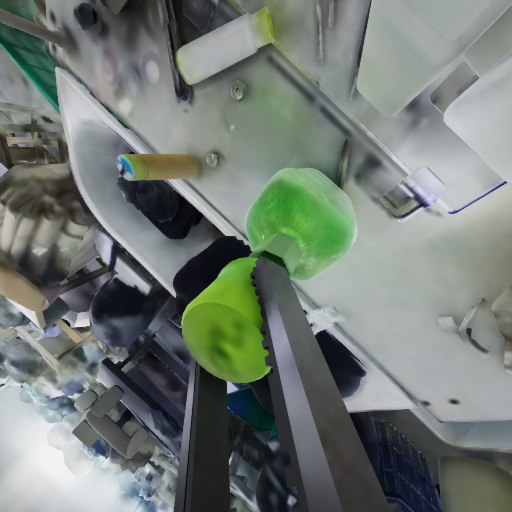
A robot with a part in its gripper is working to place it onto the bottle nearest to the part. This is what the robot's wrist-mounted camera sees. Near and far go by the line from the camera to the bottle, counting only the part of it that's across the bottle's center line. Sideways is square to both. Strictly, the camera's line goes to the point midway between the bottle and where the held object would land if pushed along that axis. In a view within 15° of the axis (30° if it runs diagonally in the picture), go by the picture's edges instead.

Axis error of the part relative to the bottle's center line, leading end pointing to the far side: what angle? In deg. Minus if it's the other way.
9.0
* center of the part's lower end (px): [252, 293]
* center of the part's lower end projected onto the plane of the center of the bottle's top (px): [269, 268]
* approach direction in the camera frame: [0.39, -0.42, 0.82]
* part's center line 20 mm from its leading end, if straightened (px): [231, 323]
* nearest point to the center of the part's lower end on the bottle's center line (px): [249, 296]
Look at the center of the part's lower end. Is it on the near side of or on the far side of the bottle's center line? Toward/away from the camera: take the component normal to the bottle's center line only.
near side
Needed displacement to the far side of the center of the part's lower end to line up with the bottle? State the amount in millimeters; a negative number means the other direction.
2.9
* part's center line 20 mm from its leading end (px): [233, 318]
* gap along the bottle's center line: 25.1 mm
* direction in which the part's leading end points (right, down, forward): [0.34, -0.29, 0.89]
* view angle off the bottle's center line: 36.8 degrees
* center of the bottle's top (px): [266, 271]
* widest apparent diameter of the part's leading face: 77 px
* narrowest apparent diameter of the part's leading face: 63 px
